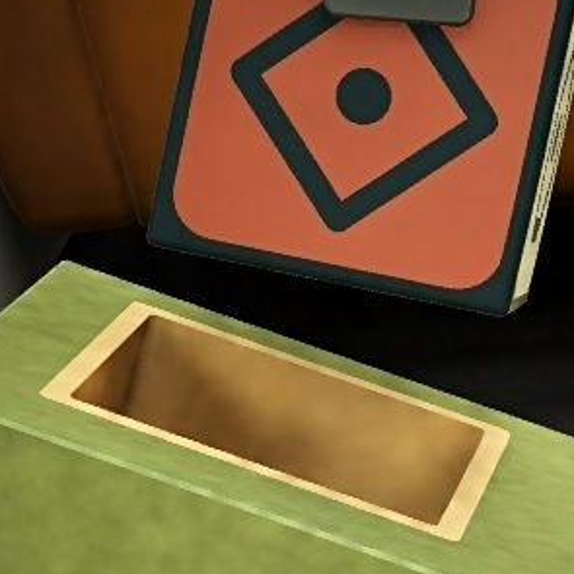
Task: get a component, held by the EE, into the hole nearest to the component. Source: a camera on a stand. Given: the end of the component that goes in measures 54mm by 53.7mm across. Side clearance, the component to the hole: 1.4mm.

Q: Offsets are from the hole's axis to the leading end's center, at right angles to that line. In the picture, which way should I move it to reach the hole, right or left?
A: left
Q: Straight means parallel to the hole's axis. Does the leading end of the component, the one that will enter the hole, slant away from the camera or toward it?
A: toward
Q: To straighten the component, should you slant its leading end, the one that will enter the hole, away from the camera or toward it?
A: away
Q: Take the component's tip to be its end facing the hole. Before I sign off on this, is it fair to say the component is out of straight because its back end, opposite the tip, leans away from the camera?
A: Yes
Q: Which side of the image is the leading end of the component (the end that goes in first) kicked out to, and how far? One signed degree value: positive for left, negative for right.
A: -6.6°
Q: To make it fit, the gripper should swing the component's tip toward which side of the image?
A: Left
